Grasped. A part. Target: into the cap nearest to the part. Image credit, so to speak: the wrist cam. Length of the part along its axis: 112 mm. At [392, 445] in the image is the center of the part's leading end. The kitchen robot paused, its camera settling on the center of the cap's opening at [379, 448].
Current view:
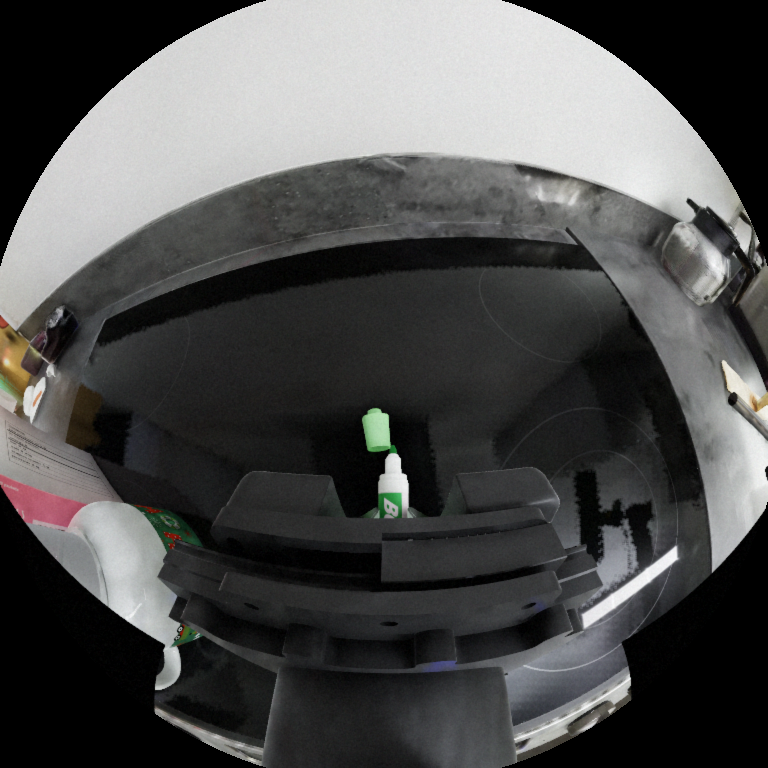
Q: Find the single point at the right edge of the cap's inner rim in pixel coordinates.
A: [389, 447]
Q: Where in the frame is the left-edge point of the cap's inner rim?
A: [368, 450]
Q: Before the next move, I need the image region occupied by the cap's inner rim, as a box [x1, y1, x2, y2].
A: [368, 445, 389, 451]
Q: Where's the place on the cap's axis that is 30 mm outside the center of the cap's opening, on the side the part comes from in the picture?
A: [384, 492]
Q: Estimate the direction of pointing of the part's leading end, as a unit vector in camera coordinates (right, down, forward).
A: [0.00, -0.87, 0.49]
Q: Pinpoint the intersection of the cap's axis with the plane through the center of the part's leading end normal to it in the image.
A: [379, 453]
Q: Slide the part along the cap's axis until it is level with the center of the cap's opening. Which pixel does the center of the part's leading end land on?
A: [392, 440]
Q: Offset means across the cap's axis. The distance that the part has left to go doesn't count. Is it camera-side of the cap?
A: Yes.
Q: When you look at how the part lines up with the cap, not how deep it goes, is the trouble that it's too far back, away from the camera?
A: No
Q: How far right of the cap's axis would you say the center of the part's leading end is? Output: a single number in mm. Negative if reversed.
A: 9.1
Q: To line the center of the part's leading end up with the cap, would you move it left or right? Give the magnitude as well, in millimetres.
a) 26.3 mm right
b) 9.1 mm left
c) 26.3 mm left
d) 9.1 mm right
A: b
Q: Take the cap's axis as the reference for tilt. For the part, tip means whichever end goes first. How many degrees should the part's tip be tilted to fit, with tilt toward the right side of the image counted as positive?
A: -7°
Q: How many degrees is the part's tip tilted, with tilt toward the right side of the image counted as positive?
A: 7°
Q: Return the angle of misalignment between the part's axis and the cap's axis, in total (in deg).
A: 8°
